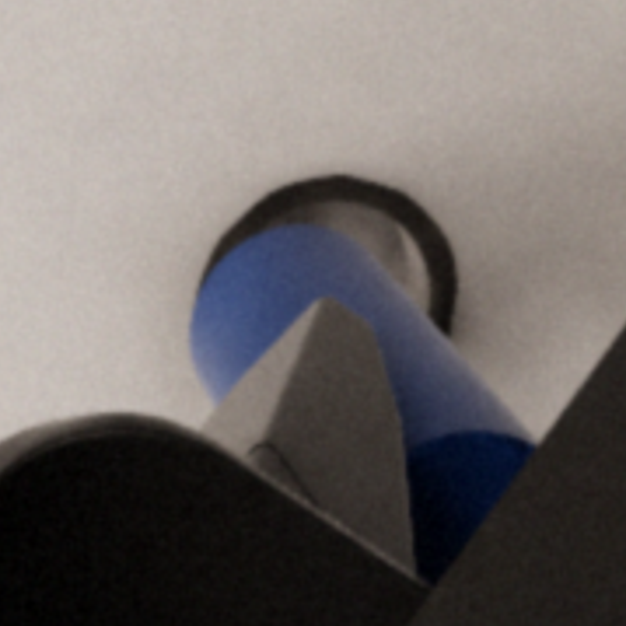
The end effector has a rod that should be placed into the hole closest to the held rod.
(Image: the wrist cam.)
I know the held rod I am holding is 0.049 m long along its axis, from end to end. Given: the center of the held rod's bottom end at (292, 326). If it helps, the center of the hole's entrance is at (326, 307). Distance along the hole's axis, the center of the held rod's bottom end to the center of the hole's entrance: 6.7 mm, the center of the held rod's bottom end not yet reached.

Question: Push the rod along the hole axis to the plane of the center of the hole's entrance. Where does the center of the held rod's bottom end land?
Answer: (274, 301)

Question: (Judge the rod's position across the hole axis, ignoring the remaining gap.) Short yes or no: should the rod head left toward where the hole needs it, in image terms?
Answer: No

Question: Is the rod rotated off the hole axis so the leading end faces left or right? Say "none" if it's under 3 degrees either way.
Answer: none

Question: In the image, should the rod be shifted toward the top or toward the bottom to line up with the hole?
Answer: Toward the bottom

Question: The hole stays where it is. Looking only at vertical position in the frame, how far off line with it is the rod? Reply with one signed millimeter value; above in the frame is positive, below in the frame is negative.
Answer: +1 mm

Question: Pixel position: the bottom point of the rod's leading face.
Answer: (293, 429)

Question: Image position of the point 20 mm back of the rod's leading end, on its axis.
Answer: (354, 410)

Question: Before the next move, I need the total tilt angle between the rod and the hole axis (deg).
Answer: 0
